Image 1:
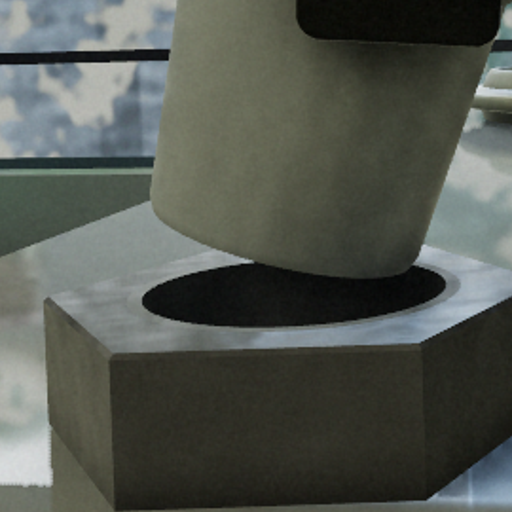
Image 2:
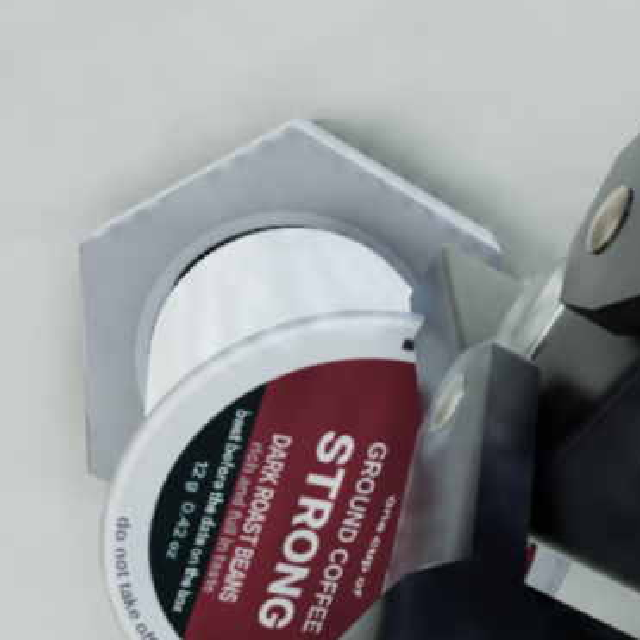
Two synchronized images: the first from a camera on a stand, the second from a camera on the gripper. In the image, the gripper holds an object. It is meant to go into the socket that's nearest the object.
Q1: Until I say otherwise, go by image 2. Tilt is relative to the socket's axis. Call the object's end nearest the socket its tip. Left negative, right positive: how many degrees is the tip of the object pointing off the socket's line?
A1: -14.3°
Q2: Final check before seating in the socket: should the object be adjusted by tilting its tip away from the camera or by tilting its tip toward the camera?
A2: It should be adjusted by tilting its tip 7.5° away from the camera.
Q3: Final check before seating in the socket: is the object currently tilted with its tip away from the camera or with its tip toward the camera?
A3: It is tilted with its tip 7.5° toward the camera.
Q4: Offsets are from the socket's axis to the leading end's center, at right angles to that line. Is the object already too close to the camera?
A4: Yes
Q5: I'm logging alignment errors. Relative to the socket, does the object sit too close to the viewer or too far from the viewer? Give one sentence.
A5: It sits too close to the viewer.
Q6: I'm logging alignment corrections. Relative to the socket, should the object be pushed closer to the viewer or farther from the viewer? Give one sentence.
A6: It should be pushed farther from the viewer.
